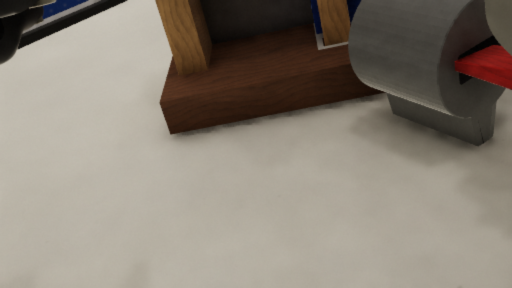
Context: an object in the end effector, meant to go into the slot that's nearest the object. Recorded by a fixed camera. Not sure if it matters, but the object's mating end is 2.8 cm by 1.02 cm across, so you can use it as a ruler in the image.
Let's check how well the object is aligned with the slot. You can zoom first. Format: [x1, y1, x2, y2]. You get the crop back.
[372, 0, 512, 140]
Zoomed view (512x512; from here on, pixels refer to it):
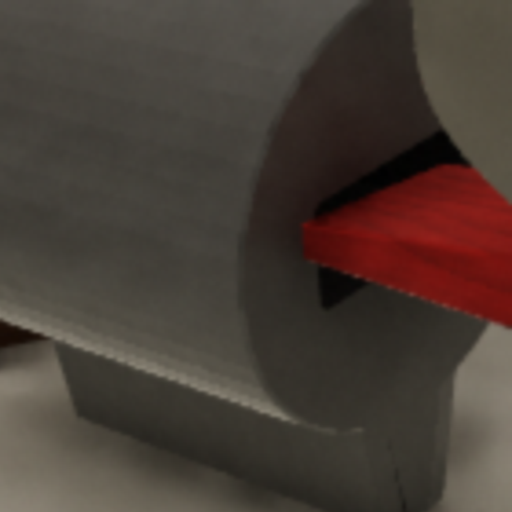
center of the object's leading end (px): (371, 210)
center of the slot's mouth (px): (402, 208)
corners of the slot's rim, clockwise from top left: (313, 206), (481, 104), (485, 210), (321, 313)
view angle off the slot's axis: 55°
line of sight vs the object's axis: 54°

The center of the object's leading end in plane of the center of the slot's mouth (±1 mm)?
yes
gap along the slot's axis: 0.6 mm
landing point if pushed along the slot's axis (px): (367, 209)
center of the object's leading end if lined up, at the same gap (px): (406, 209)

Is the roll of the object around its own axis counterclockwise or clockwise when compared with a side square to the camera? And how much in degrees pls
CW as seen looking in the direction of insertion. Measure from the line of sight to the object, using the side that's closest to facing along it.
counterclockwise, 25°

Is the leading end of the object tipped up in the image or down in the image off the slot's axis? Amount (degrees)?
down, 1°

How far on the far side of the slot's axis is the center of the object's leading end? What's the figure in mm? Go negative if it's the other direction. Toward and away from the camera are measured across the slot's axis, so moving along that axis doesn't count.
-7.1

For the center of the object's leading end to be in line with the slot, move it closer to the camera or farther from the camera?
farther

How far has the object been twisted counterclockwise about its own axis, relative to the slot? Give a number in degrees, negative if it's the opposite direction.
-8

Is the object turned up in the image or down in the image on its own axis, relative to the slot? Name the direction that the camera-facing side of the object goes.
up

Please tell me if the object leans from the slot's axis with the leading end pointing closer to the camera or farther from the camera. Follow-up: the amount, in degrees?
farther, 1°
